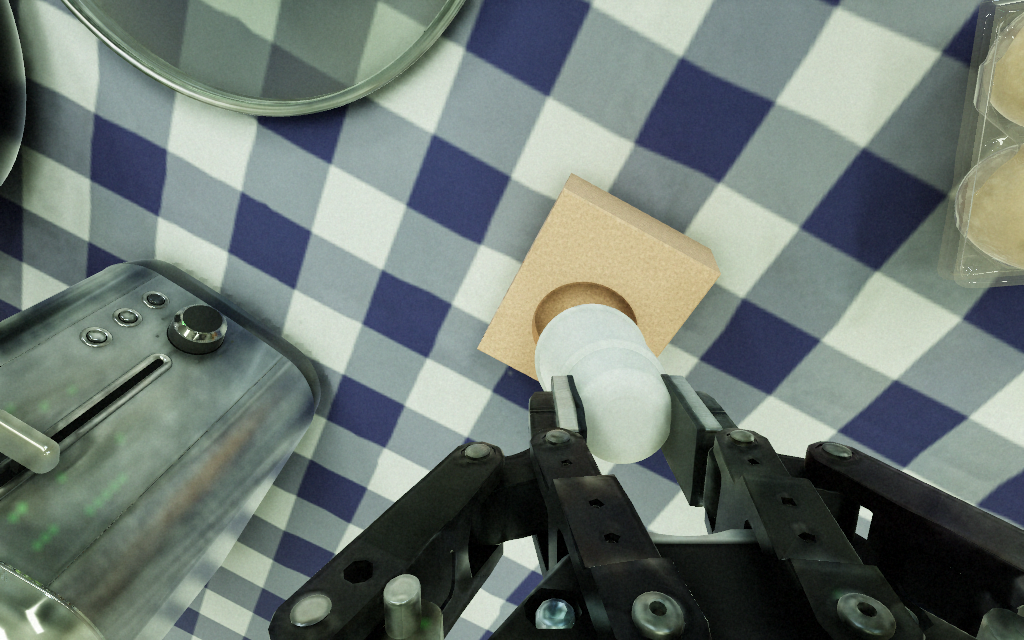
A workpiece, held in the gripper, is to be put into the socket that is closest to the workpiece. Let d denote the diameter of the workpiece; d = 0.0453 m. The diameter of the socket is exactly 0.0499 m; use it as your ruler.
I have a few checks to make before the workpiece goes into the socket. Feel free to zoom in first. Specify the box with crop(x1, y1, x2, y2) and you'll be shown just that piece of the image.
crop(380, 170, 850, 640)
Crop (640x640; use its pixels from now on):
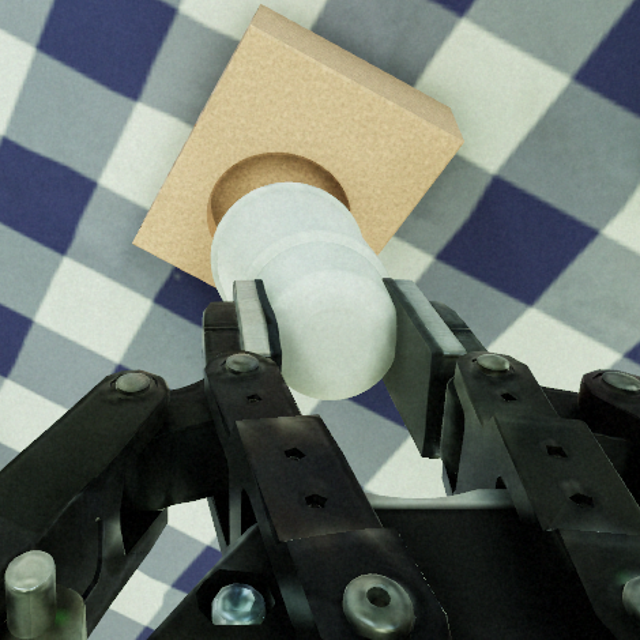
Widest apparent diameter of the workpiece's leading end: 153 px
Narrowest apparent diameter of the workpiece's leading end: 146 px
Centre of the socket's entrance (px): (277, 218)

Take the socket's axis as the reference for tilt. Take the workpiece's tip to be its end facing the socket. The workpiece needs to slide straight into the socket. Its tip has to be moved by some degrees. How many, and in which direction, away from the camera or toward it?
17 degrees, toward the camera.

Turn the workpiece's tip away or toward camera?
toward
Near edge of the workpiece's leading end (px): (292, 181)
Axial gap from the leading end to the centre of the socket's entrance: 37 mm
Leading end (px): (286, 257)

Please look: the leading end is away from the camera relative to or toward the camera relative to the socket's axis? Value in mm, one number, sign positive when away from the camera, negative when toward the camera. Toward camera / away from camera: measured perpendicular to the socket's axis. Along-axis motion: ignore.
-7

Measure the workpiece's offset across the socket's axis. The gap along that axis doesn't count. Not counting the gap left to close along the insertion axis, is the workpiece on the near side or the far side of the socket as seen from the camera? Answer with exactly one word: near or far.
near
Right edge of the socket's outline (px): (350, 228)
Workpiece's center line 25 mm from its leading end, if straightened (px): (281, 303)

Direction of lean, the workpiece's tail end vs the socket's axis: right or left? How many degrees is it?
Right, 9°

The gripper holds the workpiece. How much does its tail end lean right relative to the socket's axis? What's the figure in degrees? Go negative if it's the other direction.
9
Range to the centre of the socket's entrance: 26.0 cm
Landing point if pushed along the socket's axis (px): (292, 202)
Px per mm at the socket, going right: 2.9
